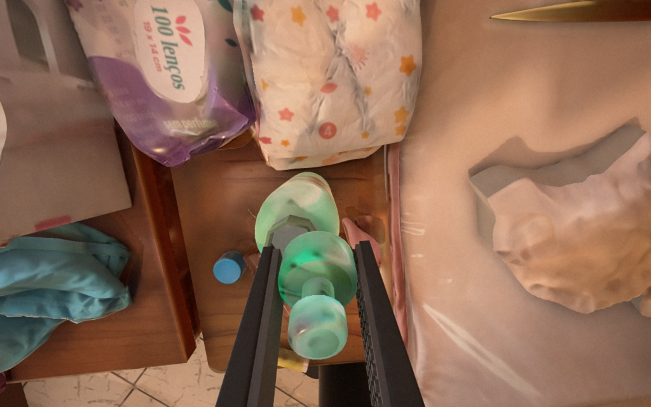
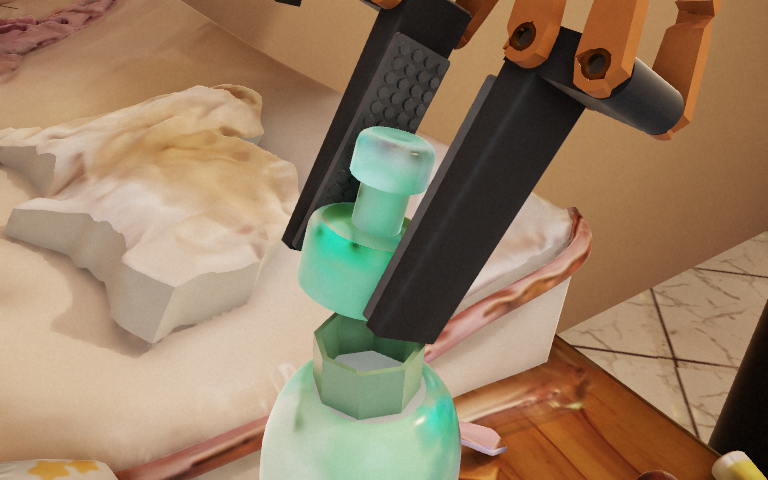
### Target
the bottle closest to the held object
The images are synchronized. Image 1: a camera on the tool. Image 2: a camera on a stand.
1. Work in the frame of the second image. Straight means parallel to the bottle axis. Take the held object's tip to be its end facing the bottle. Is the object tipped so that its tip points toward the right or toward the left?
Its tip points toward the left.

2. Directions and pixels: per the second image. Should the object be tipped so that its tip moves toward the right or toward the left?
Its tip should move toward the right.

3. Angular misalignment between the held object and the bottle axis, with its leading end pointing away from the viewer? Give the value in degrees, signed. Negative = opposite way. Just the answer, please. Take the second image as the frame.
-7

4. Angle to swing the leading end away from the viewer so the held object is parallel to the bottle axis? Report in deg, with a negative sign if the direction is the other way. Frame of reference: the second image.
7

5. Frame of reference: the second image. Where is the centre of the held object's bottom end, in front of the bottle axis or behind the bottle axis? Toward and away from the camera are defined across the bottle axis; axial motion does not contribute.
Behind

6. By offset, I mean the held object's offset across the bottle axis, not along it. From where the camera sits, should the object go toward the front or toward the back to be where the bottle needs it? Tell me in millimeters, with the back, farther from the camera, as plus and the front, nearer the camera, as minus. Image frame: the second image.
-13.6 mm
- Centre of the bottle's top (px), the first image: [291, 248]
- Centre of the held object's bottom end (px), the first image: [318, 261]
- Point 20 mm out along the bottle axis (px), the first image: [285, 266]
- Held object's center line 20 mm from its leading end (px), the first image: [318, 292]
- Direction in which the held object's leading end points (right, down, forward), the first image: [-0.02, -0.40, 0.92]
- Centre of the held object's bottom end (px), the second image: [358, 287]
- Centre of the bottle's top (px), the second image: [369, 338]
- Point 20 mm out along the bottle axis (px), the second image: [373, 272]
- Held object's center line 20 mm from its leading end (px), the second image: [377, 219]
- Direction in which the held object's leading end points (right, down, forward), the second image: [-0.25, 0.89, 0.39]
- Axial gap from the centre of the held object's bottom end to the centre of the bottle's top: 5.9 mm
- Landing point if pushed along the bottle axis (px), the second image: [357, 305]
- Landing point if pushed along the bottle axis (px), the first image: [318, 256]
